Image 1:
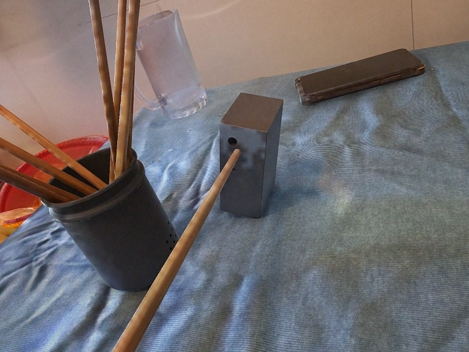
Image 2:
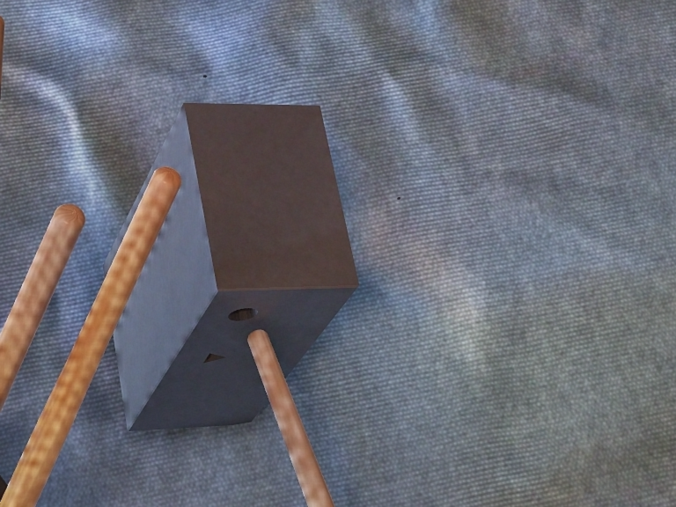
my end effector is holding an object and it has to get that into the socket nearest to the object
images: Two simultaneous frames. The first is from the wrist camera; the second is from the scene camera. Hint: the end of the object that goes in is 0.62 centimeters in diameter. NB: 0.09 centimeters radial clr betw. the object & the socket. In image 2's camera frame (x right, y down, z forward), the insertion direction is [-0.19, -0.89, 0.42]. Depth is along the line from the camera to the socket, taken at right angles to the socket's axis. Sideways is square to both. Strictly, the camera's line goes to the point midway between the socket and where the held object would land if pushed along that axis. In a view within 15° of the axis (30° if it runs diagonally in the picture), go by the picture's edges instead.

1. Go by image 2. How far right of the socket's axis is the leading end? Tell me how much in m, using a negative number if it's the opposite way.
+0.003
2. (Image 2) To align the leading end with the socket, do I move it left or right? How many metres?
left, 0.003 m
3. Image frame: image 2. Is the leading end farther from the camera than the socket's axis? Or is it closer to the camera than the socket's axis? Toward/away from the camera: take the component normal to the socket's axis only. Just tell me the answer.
farther
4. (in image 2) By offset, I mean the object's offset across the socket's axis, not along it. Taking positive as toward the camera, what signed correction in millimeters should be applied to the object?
+9 mm
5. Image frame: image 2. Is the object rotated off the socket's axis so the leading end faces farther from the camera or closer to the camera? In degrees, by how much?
farther, 9°
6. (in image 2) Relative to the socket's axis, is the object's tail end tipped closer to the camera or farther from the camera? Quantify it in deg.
closer, 9°
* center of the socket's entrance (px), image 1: (232,141)
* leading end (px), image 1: (237,151)
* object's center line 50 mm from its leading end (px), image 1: (221,179)
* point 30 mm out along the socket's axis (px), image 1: (219,162)
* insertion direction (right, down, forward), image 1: [0.32, -0.59, 0.74]
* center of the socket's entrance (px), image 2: (242,314)
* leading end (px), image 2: (256,333)
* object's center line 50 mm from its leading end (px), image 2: (315,491)
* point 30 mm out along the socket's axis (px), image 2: (262,419)
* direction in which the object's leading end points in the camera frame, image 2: [-0.33, -0.78, 0.53]
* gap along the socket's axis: 0.003 m
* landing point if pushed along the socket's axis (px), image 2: (254,325)
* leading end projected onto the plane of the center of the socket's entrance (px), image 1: (238,149)
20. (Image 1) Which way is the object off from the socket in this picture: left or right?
right
